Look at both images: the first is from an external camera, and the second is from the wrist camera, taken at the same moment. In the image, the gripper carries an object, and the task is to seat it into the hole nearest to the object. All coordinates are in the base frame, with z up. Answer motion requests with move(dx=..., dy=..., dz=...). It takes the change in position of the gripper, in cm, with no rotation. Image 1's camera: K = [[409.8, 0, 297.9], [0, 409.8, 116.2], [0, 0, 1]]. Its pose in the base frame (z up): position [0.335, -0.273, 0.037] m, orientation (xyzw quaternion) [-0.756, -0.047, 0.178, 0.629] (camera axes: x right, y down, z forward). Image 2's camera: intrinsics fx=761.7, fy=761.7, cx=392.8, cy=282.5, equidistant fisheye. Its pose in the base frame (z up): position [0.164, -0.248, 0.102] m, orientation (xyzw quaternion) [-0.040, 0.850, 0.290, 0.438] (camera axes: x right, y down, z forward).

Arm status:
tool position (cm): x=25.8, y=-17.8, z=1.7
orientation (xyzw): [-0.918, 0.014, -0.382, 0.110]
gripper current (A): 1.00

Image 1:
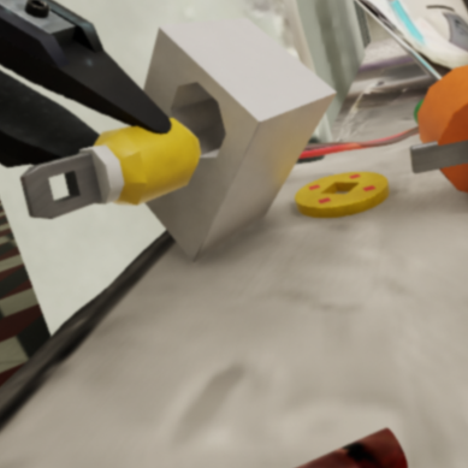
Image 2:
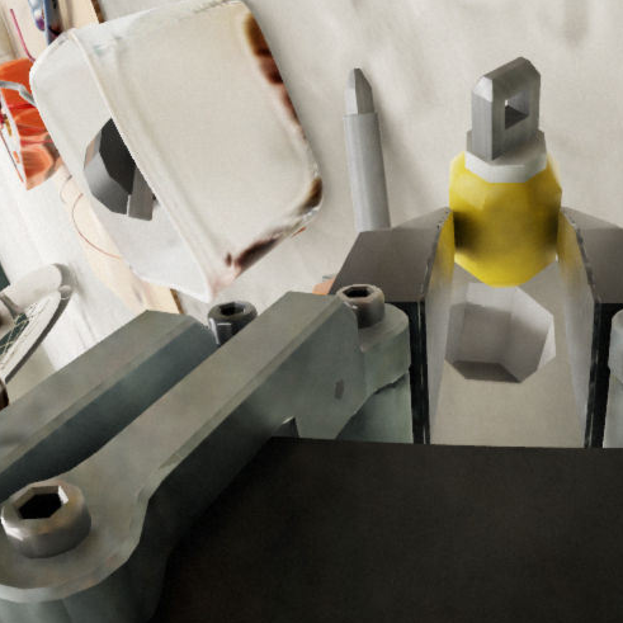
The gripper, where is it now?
x=25.8, y=-17.8, z=1.7
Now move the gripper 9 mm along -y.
move(dx=0.0, dy=-0.9, dz=0.0)
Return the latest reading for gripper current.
1.00 A
